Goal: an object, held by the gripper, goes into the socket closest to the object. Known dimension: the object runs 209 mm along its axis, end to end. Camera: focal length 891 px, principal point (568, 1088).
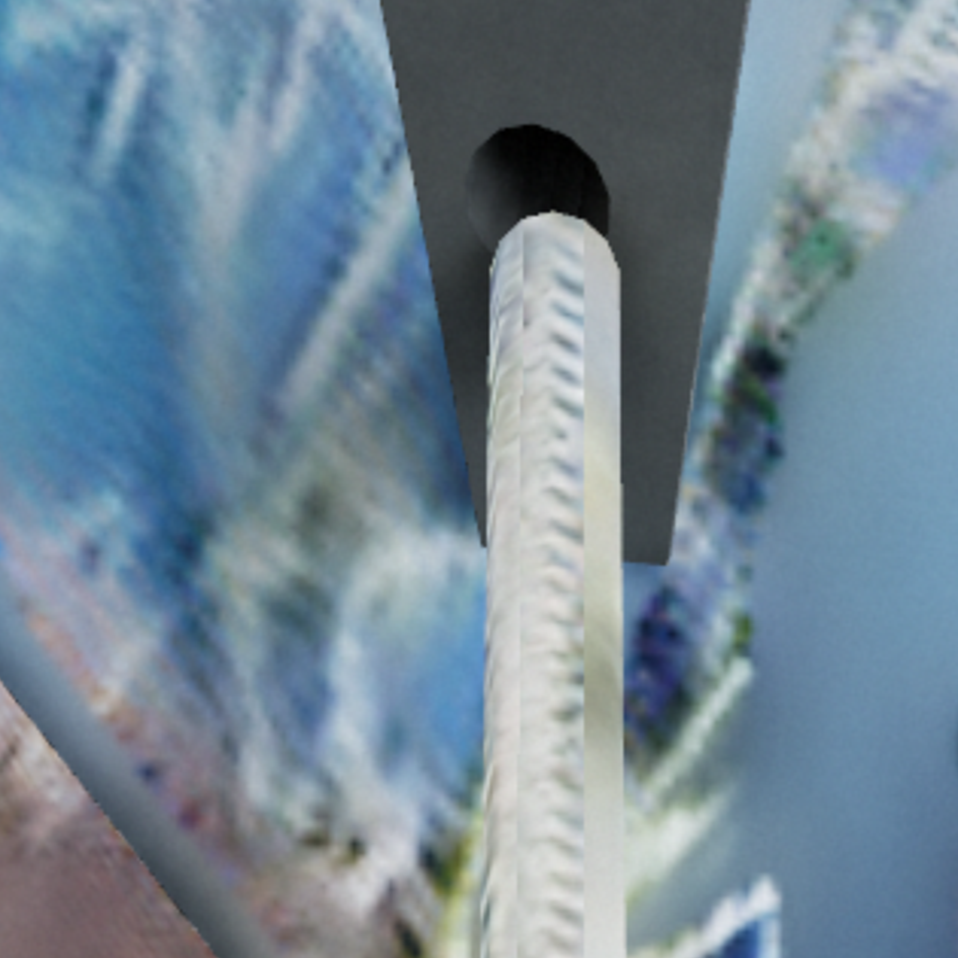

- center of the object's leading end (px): (555, 283)
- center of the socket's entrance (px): (537, 207)
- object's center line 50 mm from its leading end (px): (553, 611)
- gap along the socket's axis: 2 mm
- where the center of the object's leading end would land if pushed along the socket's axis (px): (557, 267)
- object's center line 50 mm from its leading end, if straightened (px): (513, 632)
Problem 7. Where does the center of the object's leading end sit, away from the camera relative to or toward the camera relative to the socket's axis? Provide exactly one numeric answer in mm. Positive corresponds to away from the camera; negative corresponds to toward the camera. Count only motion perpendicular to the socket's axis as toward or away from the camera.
8
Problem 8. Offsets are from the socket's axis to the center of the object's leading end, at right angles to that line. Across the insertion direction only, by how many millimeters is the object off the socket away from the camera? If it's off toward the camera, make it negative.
+8 mm
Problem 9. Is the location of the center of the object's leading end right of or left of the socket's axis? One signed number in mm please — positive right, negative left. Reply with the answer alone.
4
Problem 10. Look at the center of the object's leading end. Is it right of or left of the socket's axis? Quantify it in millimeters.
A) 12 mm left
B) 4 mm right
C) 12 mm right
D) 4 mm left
B
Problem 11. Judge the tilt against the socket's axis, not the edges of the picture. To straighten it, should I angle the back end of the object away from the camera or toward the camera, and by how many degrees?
Away from the camera, 6.8 degrees
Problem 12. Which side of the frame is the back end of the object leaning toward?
Right
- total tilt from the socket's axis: 8.7 degrees
